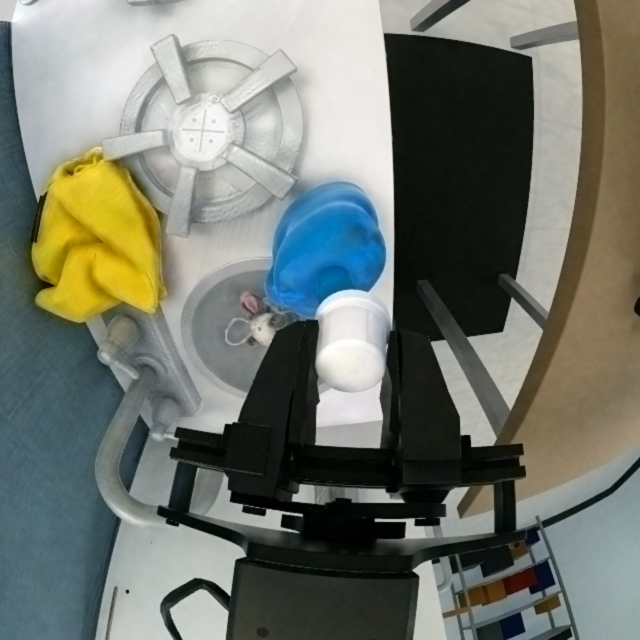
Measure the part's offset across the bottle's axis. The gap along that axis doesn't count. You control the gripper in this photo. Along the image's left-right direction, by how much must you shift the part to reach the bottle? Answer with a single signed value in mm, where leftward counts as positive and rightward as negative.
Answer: +4 mm
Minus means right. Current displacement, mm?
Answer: -4 mm
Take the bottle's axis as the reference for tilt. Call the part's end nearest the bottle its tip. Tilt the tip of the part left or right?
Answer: Left
